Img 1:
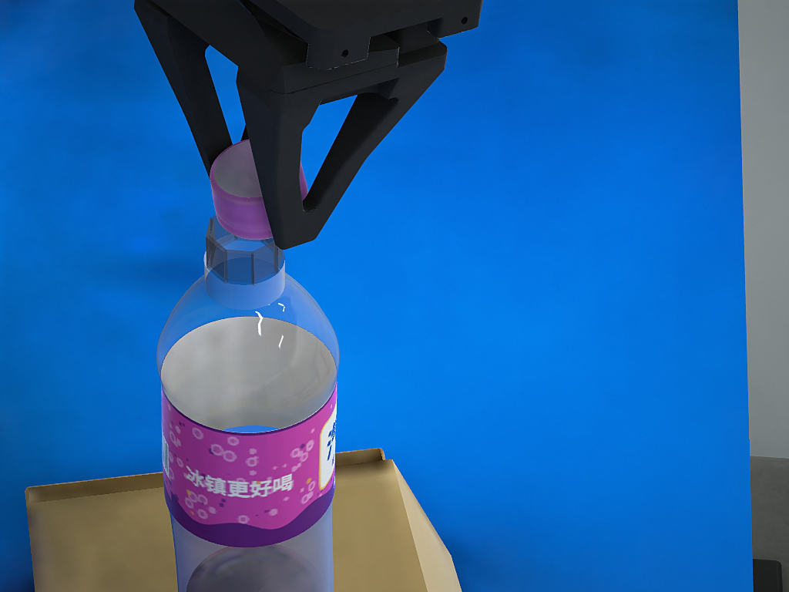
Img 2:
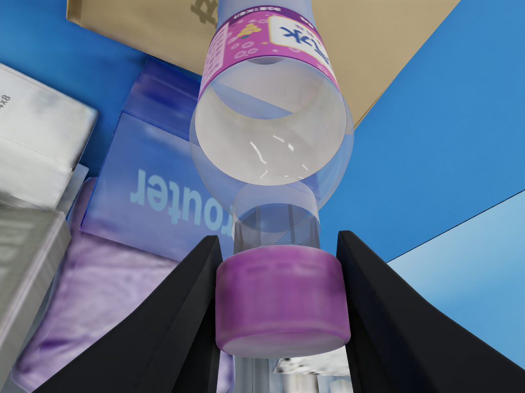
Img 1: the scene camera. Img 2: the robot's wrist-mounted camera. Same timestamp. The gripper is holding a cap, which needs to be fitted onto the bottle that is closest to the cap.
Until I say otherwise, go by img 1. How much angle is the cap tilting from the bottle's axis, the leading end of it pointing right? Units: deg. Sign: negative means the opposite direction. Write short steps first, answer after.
Leading end at (262,206)
10 mm back along its center line: (258,183)
If it were straight, that would be at (262,181)
The difference has a component of 4.2 px left
At about 3.17 px/mm, that's 4.2 / 3.17 = 1.3 mm
Its back end leans asin(1.3 / 10) = 7° that way, so its leading end points right
Answer: 7

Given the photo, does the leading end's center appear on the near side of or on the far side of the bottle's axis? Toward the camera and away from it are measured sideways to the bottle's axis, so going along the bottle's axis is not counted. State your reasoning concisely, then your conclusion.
Img 1: leading end at (262,206), bottle at (243,230)
Img 2: leading end at (278,272), bottle at (278,267)
Let g be the gap along the axis, d the offset away from img 1's camera, and s the offset to the right in img 1
s ≈ 6.2 mm
In img 1 it looks 7.5 mm out along the axis: 0.77 g + 0.64 d = 7.5
In img 2 it looks 1.1 mm out along the axis: 0.84 g - 0.32 d - 0.44 s = 1.1
Solving: g = 6.2 mm, d = 4.3 mm
Answer: far side

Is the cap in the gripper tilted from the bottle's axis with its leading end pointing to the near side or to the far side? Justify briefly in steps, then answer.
Leading end at (262,206)
10 mm back along its center line: (258,183)
If it were straight, that would be at (262,181)
The difference has a component of 2.1 px to the near side
At about 1.98 px/mm, that's 2.1 / 1.98 = 1.1 mm
Its back end leans asin(1.1 / 10) = 6° that way, so its leading end points to the far side
Answer: far side

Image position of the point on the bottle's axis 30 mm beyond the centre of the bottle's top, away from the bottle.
(242,155)

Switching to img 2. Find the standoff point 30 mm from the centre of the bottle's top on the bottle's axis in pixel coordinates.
(285,389)

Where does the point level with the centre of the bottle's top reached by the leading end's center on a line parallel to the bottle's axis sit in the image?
(277,251)

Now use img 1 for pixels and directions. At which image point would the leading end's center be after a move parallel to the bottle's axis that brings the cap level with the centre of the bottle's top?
(262,221)

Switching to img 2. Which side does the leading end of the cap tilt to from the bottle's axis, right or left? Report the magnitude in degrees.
0°
